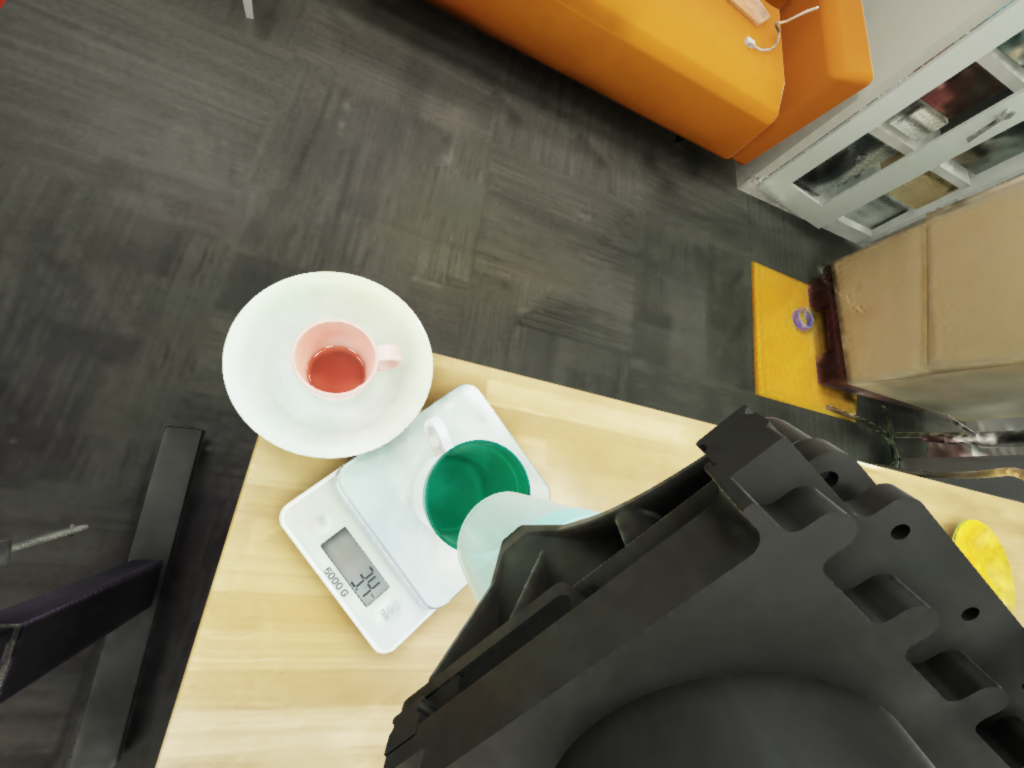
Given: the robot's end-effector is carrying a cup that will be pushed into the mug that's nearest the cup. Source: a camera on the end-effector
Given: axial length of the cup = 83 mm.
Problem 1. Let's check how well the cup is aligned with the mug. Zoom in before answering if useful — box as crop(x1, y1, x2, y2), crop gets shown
crop(330, 390, 620, 680)
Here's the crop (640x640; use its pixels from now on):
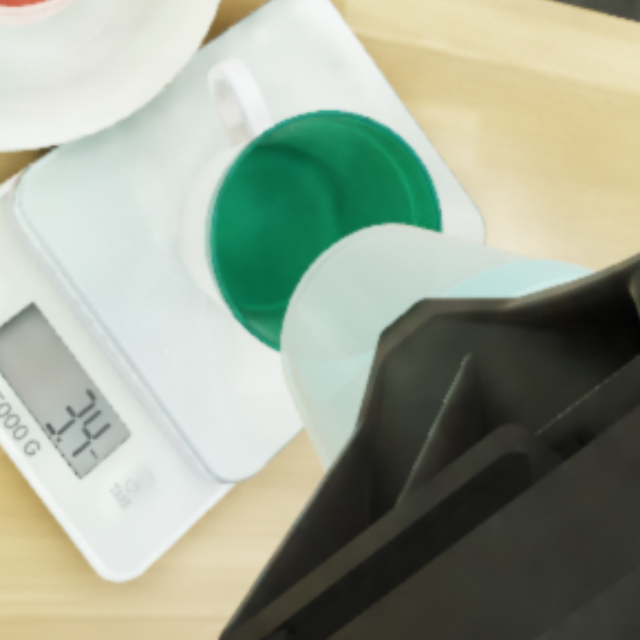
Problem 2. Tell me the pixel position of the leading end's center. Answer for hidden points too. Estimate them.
[378, 328]
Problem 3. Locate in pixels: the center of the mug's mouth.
[332, 231]
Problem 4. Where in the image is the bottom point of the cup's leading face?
[346, 433]
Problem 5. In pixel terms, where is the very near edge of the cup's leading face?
[283, 311]
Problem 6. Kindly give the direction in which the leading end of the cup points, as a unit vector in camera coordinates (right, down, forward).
[-0.44, 0.00, 0.90]
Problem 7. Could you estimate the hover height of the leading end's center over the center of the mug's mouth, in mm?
38.8
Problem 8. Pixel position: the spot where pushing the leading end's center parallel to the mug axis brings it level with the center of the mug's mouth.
[333, 311]
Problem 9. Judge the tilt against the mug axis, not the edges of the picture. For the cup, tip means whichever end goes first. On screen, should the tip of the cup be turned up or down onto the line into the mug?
down
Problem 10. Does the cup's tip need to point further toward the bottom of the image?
Yes
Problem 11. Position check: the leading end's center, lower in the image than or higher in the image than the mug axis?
Lower
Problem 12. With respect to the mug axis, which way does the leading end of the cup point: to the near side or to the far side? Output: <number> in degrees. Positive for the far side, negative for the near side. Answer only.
-7
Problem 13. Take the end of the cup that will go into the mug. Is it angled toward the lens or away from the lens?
Toward the lens
